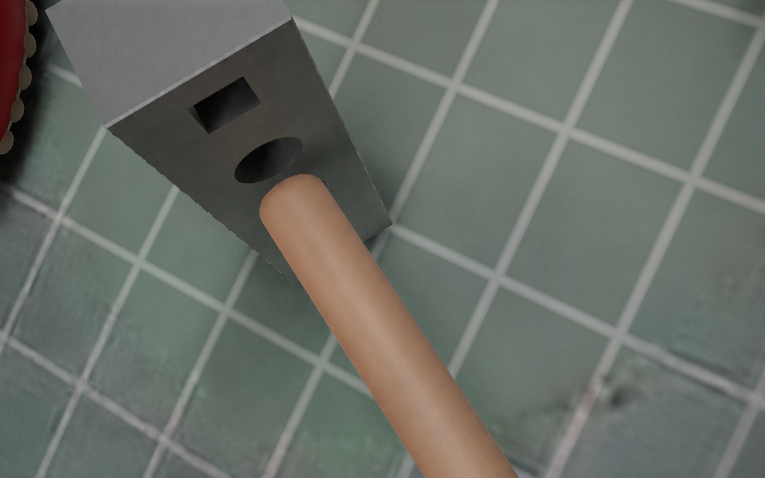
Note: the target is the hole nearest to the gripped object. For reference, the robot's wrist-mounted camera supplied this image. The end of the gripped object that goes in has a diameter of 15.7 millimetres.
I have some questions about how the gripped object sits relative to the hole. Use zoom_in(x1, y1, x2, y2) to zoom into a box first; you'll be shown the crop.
zoom_in(140, 40, 510, 410)
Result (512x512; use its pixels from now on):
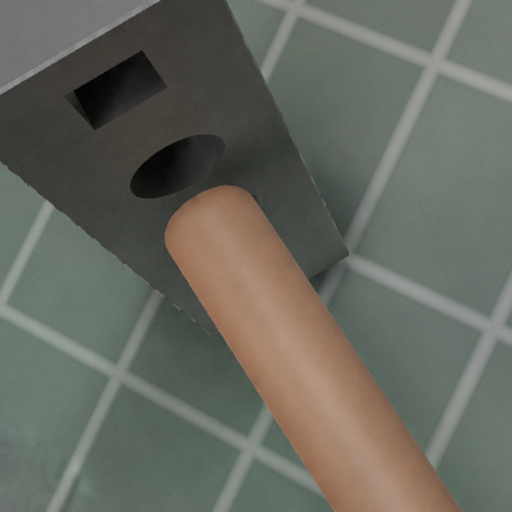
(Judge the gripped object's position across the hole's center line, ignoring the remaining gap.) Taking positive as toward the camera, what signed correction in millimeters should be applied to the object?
+4.1 mm
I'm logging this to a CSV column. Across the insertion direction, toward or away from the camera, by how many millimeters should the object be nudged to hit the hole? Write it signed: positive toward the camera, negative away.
4.1
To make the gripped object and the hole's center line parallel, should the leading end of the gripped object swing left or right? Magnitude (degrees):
right, 3°
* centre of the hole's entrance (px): [178, 167]
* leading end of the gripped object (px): [199, 206]
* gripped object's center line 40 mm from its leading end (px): [336, 416]
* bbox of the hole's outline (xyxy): [130, 134, 224, 198]
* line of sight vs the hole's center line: 65°
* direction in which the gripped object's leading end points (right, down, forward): [-0.54, -0.80, 0.27]
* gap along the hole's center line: 5.9 mm
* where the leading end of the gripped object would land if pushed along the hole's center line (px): [182, 177]
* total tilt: 3°
